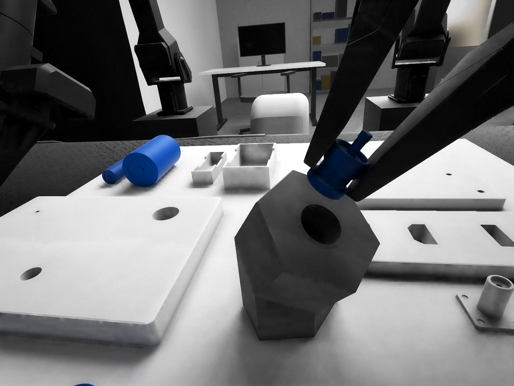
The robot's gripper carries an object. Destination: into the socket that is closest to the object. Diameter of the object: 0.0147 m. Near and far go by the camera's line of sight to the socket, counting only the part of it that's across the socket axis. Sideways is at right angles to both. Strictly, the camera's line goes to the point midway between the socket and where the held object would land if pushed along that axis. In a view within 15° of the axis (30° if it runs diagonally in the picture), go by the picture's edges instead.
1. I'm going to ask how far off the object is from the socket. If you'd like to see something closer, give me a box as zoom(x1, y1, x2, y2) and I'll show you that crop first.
zoom(250, 120, 420, 290)
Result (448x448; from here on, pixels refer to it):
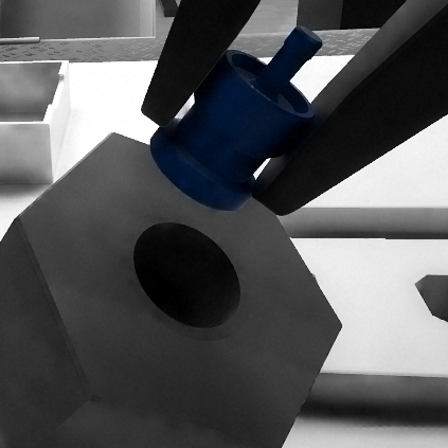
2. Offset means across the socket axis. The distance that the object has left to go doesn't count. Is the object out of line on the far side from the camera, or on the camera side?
On the far side from the camera, 7.3 mm.
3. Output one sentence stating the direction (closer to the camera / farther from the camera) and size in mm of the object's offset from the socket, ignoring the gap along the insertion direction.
The object is 7.3 mm farther from the camera.
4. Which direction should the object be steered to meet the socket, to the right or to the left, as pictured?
It should be steered to the right.
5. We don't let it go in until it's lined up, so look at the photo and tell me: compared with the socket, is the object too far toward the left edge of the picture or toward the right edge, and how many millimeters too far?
Toward the left edge, 8.1 mm
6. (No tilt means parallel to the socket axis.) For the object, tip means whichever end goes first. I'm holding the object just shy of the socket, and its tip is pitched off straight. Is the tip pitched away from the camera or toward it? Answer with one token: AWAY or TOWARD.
TOWARD
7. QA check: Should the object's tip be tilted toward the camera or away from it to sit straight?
The tip should be tilted 17° away from the camera.
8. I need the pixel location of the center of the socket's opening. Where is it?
x=187, y=273
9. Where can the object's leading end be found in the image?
x=194, y=172
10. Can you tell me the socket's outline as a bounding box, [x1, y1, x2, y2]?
[133, 222, 240, 328]
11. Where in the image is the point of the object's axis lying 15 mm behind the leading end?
x=269, y=83
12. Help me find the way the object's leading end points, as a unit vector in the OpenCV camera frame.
[-0.47, 0.70, 0.54]
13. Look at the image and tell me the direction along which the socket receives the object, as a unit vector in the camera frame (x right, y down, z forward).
[-0.33, 0.56, 0.75]
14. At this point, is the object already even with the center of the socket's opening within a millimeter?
no
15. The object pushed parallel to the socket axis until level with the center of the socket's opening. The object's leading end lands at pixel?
x=168, y=203
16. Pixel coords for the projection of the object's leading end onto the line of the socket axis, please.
x=217, y=244
